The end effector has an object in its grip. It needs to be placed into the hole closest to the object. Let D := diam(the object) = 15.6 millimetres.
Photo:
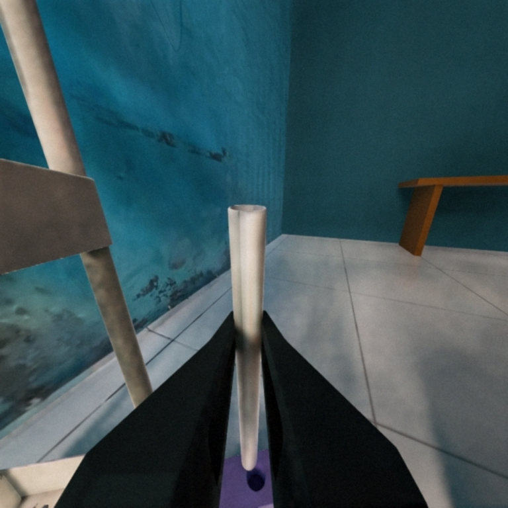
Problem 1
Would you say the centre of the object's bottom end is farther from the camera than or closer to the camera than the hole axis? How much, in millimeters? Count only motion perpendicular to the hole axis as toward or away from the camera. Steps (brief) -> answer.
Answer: Leading end at (249, 458), hole at (256, 475)
Gap along the axis ≈ 24.9 mm
Pushed straight in, it lands at (249, 472)
Its miss has a component of 3.8 px farther from the camera
Scale that way ≈ 1.47 px/mm
Offset = 3.8 / 1.47 = 2.6 mm
So: 2.6 mm farther
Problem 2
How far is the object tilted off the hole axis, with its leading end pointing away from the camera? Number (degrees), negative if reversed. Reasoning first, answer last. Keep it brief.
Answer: Leading end at (249, 458)
50 mm back along its center line: (249, 435)
If it were straight, that would be at (248, 426)
The difference has a component of 8.2 px closer to the camera
At about 1.45 px/mm, that's 8.2 / 1.45 = 5.7 mm
Its tail end leans asin(5.7 / 50) = 7° that way, so its leading end points farther from the camera
So: 7
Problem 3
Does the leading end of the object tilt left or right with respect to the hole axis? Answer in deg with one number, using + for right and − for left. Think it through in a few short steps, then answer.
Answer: Leading end at (249, 458)
50 mm back along its center line: (249, 435)
If it were straight, that would be at (248, 426)
The difference has a component of 0.5 px right
At about 1.12 px/mm, that's 0.5 / 1.12 = 0.4 mm
Its tail end leans asin(0.4 / 50) = 0° that way
So: 0
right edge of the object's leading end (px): (257, 458)
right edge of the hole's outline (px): (265, 475)
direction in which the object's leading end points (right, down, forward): [-0.01, 0.91, 0.42]
